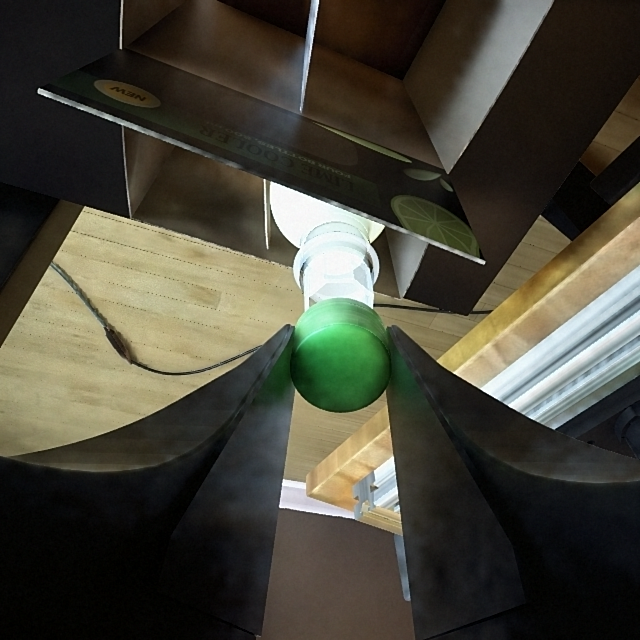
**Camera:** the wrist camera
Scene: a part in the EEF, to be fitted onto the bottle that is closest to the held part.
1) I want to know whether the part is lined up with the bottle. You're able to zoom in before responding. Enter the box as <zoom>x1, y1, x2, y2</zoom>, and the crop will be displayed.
<zoom>260, 220, 440, 400</zoom>
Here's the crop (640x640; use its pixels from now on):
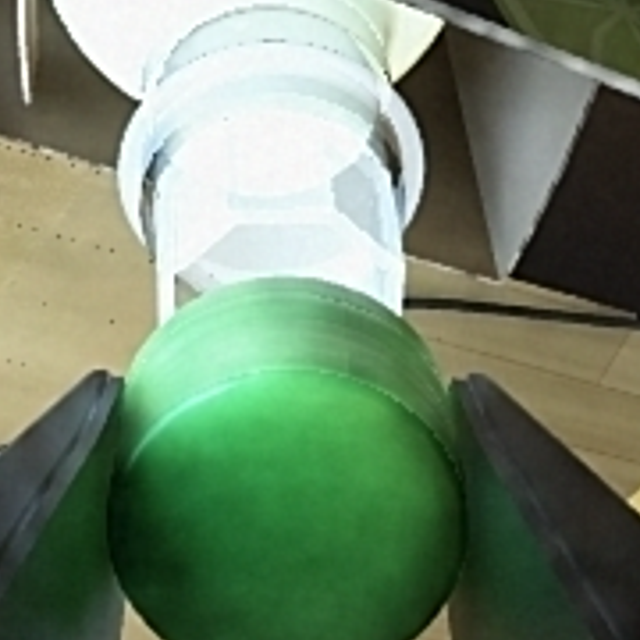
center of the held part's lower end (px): [284, 431]
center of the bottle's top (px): [279, 308]
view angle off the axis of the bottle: 39 degrees
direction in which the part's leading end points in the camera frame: [0.02, -0.39, 0.92]
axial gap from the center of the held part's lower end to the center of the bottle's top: 9.0 mm
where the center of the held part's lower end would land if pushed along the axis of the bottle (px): [279, 355]
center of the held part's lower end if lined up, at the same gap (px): [284, 383]
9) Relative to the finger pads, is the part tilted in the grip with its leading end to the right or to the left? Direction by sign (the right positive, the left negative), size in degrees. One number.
-1
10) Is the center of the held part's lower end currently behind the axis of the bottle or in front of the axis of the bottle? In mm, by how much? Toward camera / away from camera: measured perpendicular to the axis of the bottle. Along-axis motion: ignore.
4.8 mm behind
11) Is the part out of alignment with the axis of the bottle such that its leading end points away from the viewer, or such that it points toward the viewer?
away
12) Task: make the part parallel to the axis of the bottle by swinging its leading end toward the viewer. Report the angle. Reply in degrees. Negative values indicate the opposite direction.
+17
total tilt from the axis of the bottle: 17 degrees
